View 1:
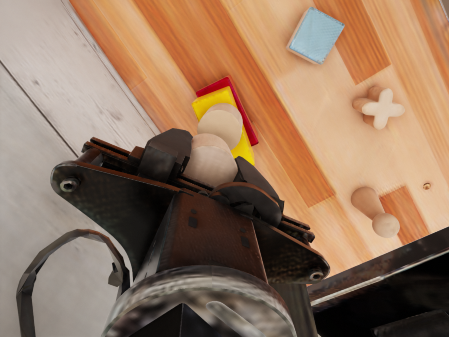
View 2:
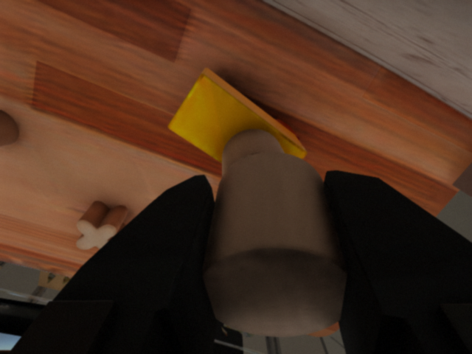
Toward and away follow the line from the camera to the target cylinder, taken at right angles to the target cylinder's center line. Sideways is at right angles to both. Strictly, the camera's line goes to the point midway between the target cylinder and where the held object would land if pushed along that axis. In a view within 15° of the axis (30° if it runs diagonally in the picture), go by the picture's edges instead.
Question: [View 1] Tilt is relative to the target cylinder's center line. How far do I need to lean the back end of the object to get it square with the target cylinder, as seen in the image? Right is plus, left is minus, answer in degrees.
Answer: -8.2°

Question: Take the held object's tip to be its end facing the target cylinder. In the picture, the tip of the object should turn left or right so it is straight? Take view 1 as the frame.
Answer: right

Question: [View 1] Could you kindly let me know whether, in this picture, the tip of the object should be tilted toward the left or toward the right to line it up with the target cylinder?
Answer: The tip should be tilted toward the right.

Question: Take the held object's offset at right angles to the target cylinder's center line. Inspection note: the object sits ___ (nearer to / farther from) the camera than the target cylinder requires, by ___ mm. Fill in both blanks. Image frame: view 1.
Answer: Farther from, 10.7 mm

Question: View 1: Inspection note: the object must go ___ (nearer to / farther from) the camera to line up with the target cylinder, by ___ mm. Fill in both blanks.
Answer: Nearer to, 10.7 mm

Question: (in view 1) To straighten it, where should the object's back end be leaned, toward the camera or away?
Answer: It should be leaned away from the camera.

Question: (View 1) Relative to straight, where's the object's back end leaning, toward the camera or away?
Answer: It's leaning toward the camera.

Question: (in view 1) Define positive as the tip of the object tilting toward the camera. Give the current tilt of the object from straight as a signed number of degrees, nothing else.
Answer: -6.9

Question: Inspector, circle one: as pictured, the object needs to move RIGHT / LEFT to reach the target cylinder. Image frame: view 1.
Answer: Right

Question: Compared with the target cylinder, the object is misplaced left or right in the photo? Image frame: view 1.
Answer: Left
